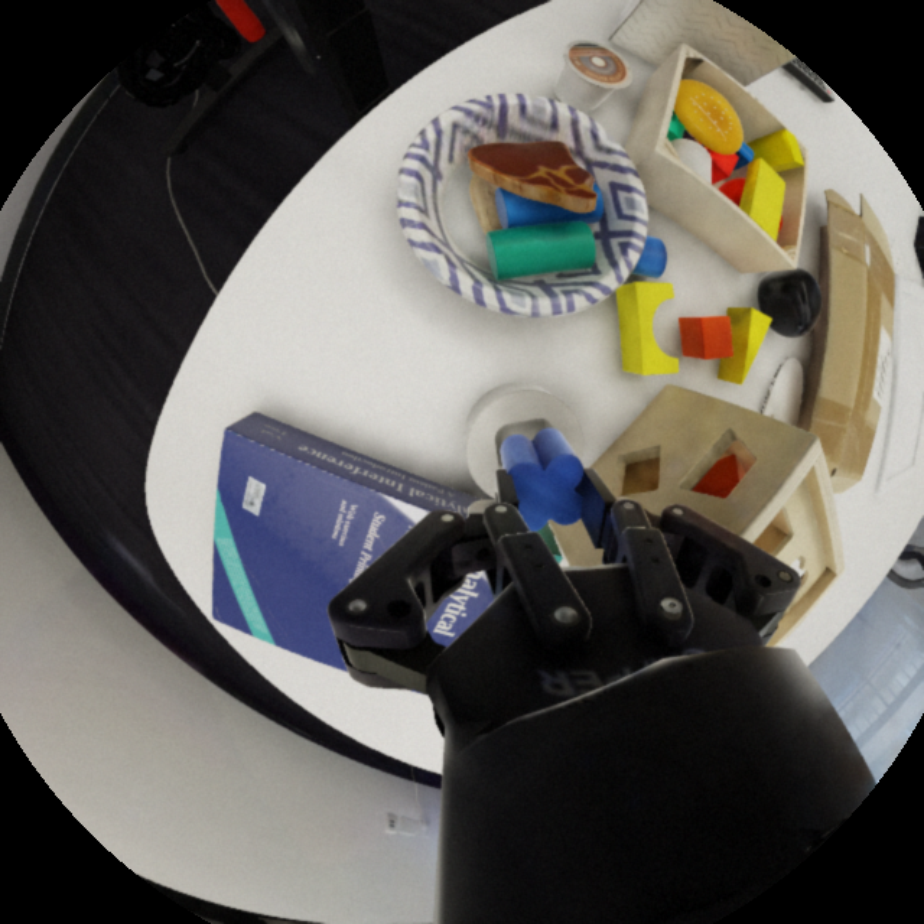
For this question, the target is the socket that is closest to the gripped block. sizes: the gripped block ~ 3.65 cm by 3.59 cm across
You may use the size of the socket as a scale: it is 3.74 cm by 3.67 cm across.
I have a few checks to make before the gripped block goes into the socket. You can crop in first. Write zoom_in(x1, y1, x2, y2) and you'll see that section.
zoom_in(460, 380, 610, 530)
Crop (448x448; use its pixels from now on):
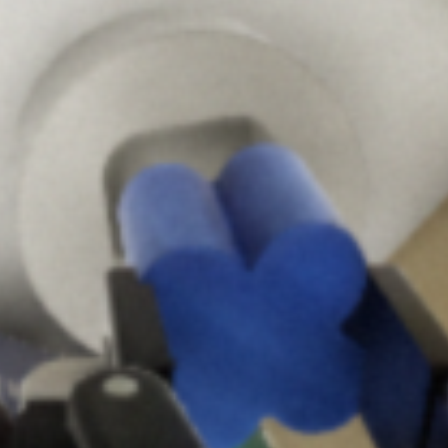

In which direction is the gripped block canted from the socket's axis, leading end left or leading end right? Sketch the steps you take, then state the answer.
Leading end at (222, 245)
30 mm back along its center line: (249, 316)
If it were straight, that would be at (262, 310)
The difference has a component of 12.9 px left
At about 6.02 px/mm, that's 12.9 / 6.02 = 2.1 mm
Its rear end leans asin(2.1 / 30) = 4° that way, so its leading end points right
Final answer: right

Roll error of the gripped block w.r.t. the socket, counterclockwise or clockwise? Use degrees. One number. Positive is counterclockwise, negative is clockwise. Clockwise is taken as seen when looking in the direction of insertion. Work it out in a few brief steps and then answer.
Across its leading end, its midline runs from (127, 263) to (315, 227)
Matched to the socket, that would run from (127, 260) to (316, 231)
So it's rolled about 3° counterclockwise
Final answer: 3

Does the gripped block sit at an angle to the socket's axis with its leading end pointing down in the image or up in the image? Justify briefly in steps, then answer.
Leading end at (222, 245)
30 mm back along its center line: (249, 316)
If it were straight, that would be at (262, 310)
The difference has a component of 6.4 px down in the image
At about 5.79 px/mm, that's 6.4 / 5.79 = 1.1 mm
Its rear end leans asin(1.1 / 30) = 2° that way, so its leading end points up in the image
Final answer: up

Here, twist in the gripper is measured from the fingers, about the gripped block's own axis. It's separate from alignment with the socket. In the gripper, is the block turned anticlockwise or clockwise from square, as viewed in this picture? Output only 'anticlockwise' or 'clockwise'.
anticlockwise

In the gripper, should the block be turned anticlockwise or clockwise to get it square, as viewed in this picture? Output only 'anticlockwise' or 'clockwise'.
clockwise

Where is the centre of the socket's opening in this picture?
(197, 211)

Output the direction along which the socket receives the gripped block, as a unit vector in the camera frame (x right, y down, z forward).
[-0.03, -0.34, 0.94]

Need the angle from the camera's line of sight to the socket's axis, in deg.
22°

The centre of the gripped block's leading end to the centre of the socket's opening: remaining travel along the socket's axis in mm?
21.1 mm

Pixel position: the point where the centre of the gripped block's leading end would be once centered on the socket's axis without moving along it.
(220, 247)

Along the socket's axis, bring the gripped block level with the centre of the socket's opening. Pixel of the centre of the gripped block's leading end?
(199, 210)
